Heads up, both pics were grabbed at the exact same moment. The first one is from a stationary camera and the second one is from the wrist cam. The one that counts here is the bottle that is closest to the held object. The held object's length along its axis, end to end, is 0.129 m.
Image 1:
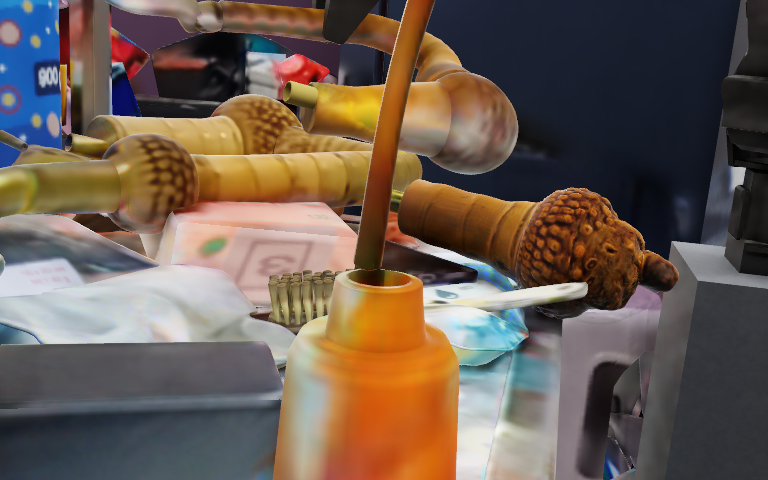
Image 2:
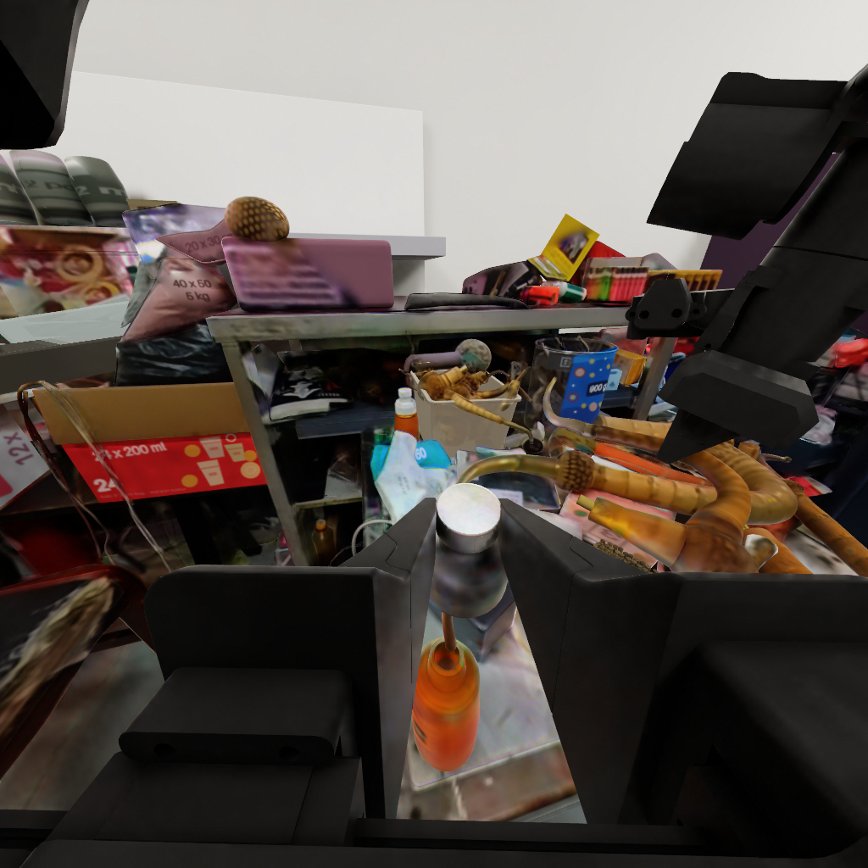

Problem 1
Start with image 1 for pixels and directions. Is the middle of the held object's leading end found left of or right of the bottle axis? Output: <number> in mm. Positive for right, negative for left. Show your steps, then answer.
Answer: Lower end at [366, 267], bottle at [379, 277]
Gap along the axis ≈ 1.2 mm
Pushed straight in, it lands at [366, 271]
Its miss has a component of 13.7 px left
Scale that way ≈ 4.2 px/mm
Offset = 13.7 / 4.2 = 3.3 mm
Final answer: -3.3

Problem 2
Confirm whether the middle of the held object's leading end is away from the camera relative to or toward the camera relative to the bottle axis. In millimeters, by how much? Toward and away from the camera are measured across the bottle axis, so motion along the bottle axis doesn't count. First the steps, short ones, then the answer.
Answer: Image 1: lower end at [366, 267], bottle at [379, 277]
Image 2: lower end at [450, 645], bottle at [447, 655]
Let g be the gap along the axis, d the offset away from image 1's camera, and s the offset to the right in image 1
s ≈ -3.3 mm
In image 1 it looks 2.3 mm out along the axis: 0.96 g + 0.28 d = 2.3
In image 2 it looks 2.0 mm across the axis (right is positive): 0.86 d + 0.5 s = 2.0
Solving: g = 1.2 mm, d = 4.2 mm
Final answer: Away, 4.2 mm

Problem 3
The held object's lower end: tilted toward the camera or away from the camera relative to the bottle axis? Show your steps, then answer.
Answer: If it were straight, the held object would be seen about 75° from end-on
It's seen about 71° from end-on
Its rear end leans 75 - 71 = 4° toward the camera, so its lower end points away from the camera
Final answer: Away

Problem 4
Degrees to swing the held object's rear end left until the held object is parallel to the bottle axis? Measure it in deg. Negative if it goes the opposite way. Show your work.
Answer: Lower end at [366, 267]
50 mm back along its center line: [412, 59]
If it were straight, that would be at [380, 54]
The difference has a component of 32.2 px right
At about 4.46 px/mm, that's 32.2 / 4.46 = 7.2 mm
Its rear end leans asin(7.2 / 50) = 8° that way, so its lower end points left
Final answer: +8
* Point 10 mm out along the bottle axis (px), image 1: [382, 236]
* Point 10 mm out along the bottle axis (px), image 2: [447, 646]
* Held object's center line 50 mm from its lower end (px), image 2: [454, 608]
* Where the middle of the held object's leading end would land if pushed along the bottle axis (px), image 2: [450, 646]

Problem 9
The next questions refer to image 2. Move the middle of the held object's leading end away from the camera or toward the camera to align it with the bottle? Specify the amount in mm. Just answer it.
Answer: Toward, 5.0 mm

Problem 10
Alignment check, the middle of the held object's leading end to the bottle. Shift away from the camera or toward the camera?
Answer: Toward

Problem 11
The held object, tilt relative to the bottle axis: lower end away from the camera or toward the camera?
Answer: Away

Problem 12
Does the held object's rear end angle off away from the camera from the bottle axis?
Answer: No
